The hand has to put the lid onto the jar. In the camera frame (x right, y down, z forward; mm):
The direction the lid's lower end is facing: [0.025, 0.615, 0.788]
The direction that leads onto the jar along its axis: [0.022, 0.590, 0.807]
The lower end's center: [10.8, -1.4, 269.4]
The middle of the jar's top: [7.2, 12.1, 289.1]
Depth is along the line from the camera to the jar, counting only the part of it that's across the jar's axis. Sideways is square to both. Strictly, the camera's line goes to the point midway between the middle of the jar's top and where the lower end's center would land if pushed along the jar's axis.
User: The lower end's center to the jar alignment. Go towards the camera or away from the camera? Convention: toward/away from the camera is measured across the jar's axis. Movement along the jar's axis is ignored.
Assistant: Away
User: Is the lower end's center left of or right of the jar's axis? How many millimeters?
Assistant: Right, 4.1 mm
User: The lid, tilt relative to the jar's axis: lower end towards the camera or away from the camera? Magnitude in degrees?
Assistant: Towards, 1.8°
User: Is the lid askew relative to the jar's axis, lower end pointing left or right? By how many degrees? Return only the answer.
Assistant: Right, 0.2°
